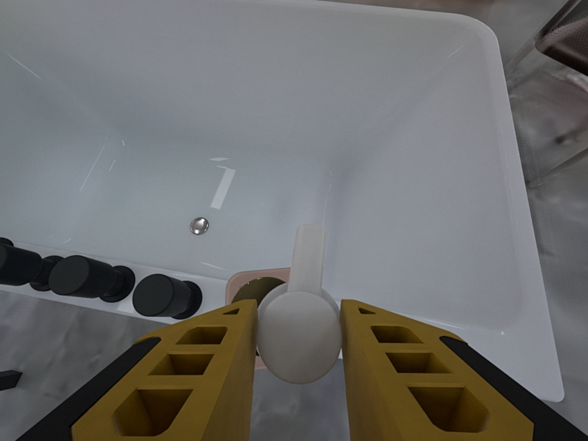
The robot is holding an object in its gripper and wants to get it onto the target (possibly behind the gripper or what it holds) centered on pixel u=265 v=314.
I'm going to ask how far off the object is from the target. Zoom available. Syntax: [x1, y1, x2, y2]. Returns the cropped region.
[160, 171, 430, 441]
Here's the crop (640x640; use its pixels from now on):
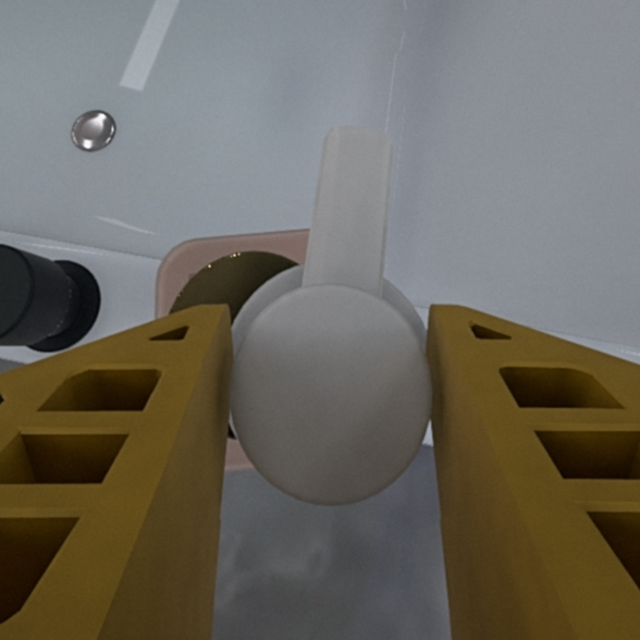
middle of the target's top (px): (250, 340)
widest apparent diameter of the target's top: 193 px
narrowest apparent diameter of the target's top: 176 px
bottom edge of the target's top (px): (245, 441)
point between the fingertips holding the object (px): (329, 324)
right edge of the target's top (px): (339, 340)
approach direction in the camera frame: [0.01, 0.37, 0.93]
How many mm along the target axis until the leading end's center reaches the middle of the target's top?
Hard to tell from nearly end-on: roughly 15 to 31 mm. A look from the side would settle it.
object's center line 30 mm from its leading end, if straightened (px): (329, 376)
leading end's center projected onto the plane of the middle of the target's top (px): (327, 368)
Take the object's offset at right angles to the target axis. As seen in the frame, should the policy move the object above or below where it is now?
Above
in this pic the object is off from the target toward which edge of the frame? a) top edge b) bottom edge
b
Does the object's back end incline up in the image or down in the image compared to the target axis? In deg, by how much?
down, 1.7°
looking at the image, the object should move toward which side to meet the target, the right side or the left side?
the left side
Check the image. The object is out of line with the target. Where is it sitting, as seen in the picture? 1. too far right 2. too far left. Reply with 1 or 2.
1
